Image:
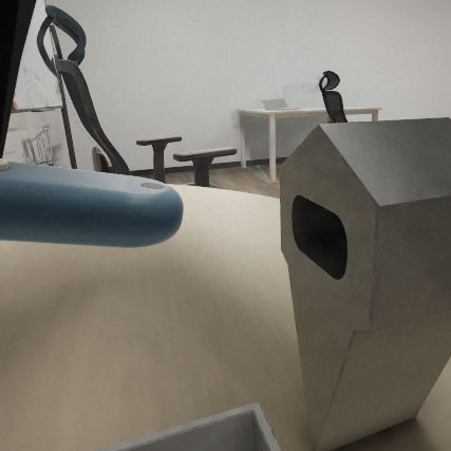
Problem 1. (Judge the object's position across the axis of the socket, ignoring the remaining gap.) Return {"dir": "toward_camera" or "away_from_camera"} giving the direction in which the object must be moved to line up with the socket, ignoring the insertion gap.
{"dir": "toward_camera"}
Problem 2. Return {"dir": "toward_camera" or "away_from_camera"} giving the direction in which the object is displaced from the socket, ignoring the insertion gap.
{"dir": "away_from_camera"}
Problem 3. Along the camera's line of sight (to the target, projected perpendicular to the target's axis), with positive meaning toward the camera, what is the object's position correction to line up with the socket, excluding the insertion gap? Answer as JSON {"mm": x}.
{"mm": 2.3}
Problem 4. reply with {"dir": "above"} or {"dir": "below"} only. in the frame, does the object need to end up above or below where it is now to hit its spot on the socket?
{"dir": "below"}
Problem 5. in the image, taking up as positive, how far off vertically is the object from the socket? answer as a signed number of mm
+11.7 mm
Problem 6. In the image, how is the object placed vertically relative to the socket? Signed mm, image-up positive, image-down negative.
+11.7 mm
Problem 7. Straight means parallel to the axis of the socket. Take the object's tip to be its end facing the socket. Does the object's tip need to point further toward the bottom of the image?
No
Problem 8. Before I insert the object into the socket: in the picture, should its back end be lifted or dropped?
Dropped
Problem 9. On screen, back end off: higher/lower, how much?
Higher, 13°
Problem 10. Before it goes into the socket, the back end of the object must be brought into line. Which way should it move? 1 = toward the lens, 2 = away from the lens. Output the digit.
1
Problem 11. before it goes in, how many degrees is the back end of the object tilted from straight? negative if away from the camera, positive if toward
-2°
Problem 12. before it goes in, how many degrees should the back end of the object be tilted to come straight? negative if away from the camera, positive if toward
+2°
